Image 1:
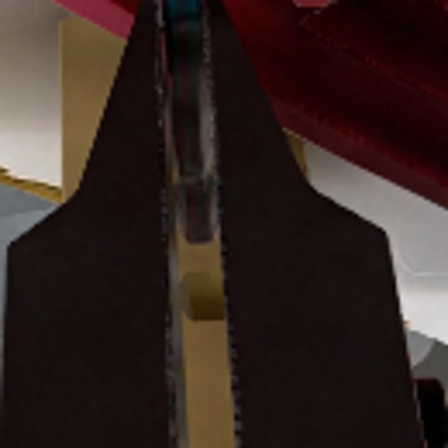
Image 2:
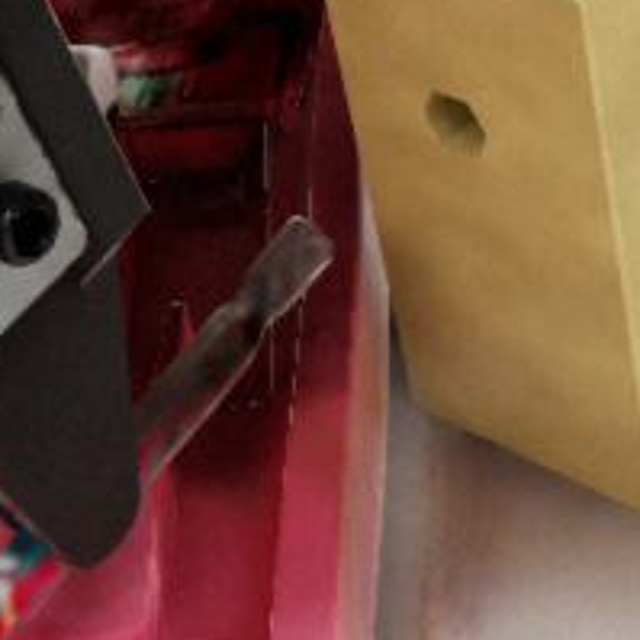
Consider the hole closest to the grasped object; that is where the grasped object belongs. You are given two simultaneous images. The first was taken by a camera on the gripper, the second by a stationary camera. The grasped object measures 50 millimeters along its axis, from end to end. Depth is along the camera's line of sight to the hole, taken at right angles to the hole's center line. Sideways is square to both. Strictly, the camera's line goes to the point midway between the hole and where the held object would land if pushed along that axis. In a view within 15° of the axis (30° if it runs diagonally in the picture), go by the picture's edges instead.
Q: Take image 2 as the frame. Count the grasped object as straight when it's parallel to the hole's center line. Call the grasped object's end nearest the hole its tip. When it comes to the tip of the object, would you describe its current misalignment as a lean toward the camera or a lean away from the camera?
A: Toward
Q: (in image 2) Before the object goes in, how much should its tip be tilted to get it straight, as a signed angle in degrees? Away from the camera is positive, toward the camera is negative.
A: +11°
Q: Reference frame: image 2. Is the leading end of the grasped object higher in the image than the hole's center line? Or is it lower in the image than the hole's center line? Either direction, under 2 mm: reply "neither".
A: neither
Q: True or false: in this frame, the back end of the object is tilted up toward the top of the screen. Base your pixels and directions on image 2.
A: False
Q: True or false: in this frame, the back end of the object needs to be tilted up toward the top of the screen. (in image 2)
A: True
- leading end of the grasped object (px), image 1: (199, 230)
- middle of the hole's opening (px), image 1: (205, 295)
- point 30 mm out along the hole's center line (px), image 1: (193, 172)
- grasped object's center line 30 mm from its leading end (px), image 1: (186, 24)
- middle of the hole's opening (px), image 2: (455, 124)
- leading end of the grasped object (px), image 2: (316, 233)
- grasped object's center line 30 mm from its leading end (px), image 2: (81, 506)
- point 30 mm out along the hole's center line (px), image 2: (217, 320)
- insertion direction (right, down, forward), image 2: [0.68, -0.51, 0.52]
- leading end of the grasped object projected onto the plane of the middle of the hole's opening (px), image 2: (454, 120)
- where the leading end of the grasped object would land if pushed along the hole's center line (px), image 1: (206, 299)
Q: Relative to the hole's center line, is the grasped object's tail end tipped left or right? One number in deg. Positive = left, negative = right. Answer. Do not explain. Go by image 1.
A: -1
